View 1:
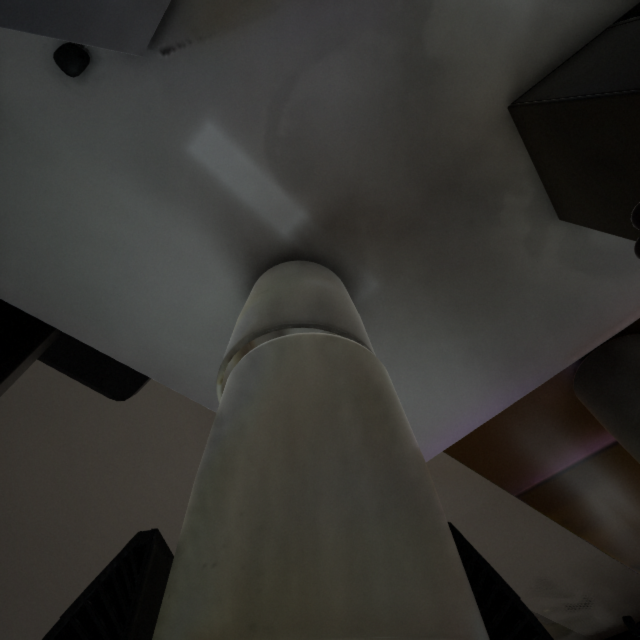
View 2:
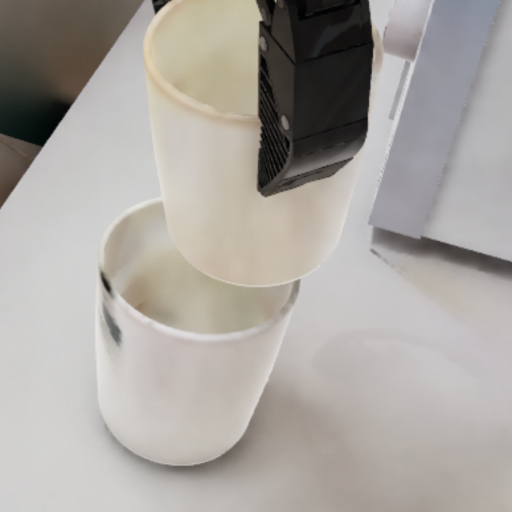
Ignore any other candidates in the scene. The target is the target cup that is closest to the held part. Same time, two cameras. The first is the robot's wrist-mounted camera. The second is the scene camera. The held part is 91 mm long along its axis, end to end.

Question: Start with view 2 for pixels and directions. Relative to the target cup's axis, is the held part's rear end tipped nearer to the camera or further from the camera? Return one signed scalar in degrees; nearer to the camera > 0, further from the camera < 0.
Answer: 4.7

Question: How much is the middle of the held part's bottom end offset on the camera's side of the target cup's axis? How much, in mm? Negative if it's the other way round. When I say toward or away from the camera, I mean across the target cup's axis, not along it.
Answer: -7

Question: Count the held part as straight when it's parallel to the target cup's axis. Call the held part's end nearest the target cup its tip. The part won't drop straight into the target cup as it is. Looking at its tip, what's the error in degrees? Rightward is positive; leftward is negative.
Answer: +6.6°

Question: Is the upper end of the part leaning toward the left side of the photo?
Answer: Yes
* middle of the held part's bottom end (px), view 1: x=308, y=387
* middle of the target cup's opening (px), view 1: x=300, y=393
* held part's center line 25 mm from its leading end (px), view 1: x=310, y=439
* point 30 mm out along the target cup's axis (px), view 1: x=301, y=442
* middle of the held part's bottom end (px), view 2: x=253, y=226
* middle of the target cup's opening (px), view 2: x=199, y=261
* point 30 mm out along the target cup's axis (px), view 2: x=209, y=205
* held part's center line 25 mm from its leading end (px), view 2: x=255, y=180
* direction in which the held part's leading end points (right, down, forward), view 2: [0.05, 0.75, 0.66]
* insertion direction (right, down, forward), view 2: [-0.08, 0.78, 0.62]
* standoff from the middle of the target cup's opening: 17 mm
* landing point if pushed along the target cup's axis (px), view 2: x=246, y=257
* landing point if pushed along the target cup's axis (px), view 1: x=307, y=362
